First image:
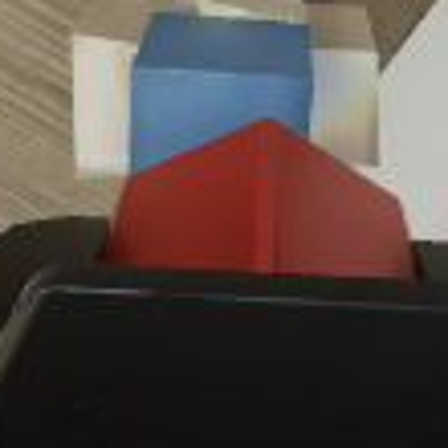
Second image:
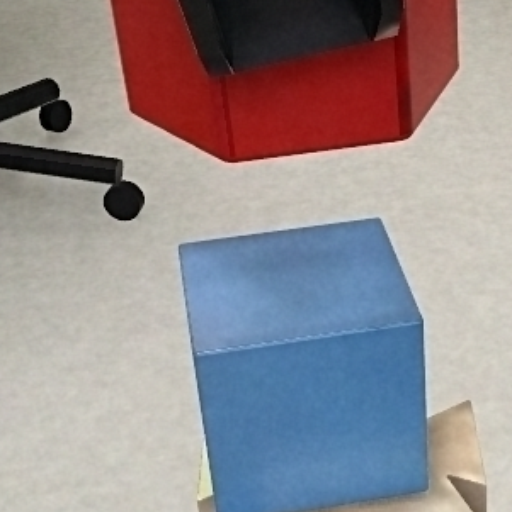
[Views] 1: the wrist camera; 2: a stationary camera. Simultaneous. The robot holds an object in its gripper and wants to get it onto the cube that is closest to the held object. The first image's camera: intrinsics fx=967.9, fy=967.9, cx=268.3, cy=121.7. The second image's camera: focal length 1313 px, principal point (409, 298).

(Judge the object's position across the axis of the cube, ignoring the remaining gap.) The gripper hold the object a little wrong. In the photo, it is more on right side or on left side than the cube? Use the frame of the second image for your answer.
Right side
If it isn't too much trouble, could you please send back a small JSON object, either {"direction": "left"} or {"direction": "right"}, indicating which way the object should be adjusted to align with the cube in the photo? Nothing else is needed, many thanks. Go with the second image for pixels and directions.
{"direction": "left"}
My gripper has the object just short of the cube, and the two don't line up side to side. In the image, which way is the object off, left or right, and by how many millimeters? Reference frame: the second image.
Right, 2.9 mm
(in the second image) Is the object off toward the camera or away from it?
away
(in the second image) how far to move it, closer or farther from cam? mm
closer, 7.8 mm
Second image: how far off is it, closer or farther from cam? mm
farther, 7.8 mm
